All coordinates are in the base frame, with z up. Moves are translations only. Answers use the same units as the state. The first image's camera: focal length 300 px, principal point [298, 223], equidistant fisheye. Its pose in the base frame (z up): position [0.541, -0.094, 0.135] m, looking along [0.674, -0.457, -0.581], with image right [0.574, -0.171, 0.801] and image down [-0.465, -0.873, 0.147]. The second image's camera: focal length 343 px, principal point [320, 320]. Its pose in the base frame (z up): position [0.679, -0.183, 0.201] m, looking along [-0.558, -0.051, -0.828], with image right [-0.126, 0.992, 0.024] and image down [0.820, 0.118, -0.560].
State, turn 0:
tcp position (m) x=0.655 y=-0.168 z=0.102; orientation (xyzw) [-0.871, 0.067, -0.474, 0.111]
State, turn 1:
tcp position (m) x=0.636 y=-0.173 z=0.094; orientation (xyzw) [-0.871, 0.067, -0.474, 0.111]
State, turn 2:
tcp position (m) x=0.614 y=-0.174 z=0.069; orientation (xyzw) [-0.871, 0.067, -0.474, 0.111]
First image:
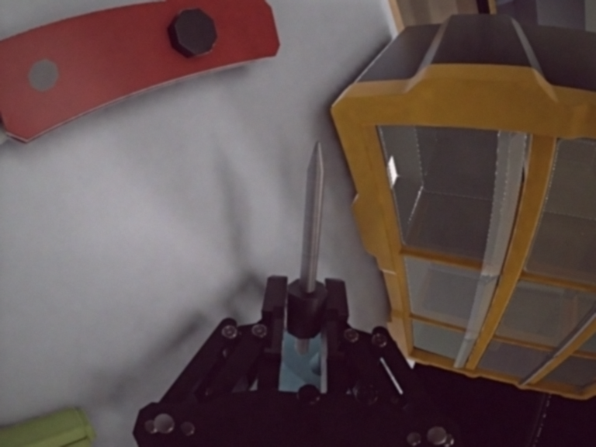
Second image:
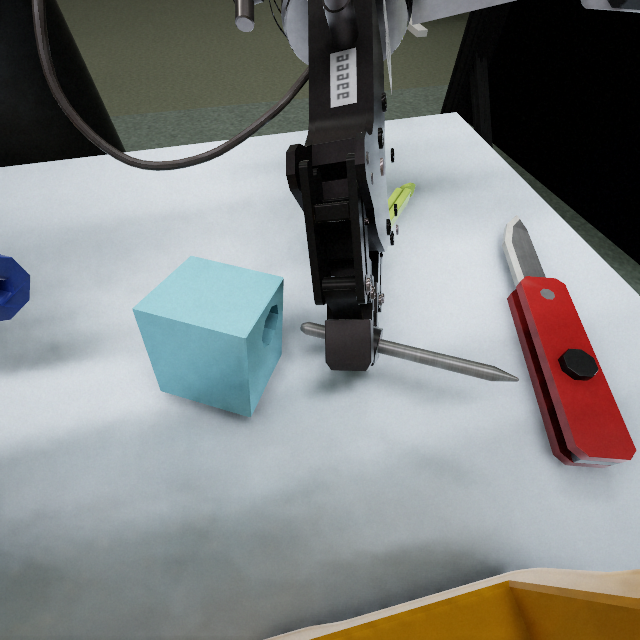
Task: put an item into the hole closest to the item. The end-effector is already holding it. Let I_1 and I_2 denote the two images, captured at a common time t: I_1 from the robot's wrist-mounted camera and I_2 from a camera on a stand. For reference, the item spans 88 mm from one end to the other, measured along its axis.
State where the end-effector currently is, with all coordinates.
x=0.614 y=-0.174 z=0.069

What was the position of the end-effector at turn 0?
x=0.655 y=-0.168 z=0.102
